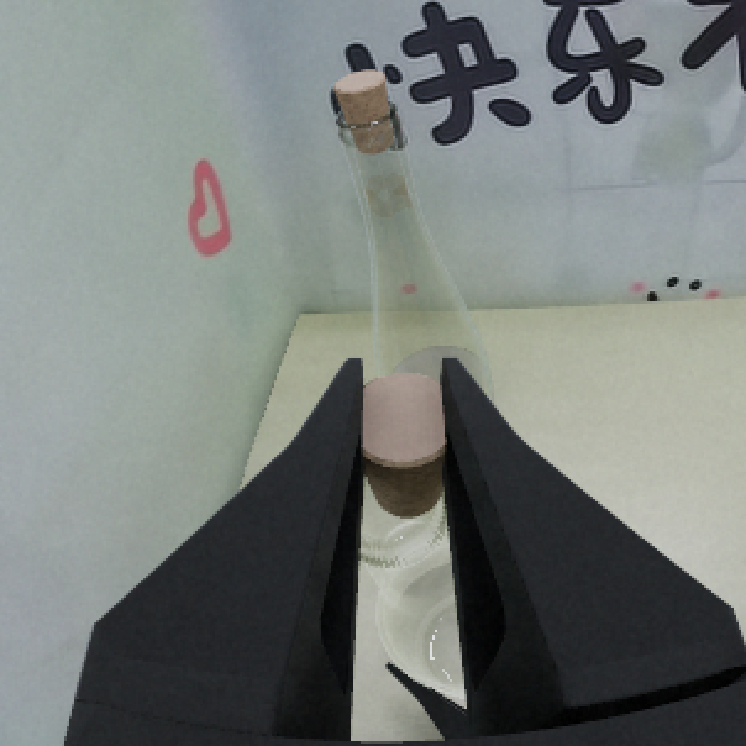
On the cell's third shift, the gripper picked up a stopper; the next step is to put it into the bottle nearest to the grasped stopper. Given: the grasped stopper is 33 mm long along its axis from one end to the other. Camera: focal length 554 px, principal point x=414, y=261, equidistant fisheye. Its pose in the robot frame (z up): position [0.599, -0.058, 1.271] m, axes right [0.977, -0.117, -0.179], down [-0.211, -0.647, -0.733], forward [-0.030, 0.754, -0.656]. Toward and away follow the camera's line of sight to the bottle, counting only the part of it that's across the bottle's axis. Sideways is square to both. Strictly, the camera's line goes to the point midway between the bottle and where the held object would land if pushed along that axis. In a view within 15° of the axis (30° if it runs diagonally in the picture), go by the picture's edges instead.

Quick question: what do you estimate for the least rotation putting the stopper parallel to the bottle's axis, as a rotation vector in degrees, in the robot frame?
[0, -9, 0]

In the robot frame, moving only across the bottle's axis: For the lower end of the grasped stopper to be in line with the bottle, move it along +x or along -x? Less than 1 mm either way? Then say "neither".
-x

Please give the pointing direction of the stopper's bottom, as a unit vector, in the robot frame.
[-0.16, 0.00, -0.99]

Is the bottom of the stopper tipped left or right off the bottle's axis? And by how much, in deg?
9 deg left

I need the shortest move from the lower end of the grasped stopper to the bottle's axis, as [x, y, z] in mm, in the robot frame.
[-7.3, 0.5, 0.0]

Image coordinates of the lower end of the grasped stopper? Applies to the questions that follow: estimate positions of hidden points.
x=407, y=488

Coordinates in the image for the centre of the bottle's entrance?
x=381, y=495

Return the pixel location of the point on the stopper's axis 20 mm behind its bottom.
x=404, y=448

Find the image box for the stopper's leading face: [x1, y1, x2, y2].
[373, 459, 442, 519]

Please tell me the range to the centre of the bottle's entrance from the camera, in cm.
14.3 cm

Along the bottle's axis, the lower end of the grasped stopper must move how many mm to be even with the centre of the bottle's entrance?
2.6 mm

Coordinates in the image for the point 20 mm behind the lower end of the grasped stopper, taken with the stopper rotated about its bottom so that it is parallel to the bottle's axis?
x=390, y=451

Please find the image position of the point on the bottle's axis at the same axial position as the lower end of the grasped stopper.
x=378, y=491

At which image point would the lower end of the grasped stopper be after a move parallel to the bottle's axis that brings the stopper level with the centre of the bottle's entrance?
x=409, y=492
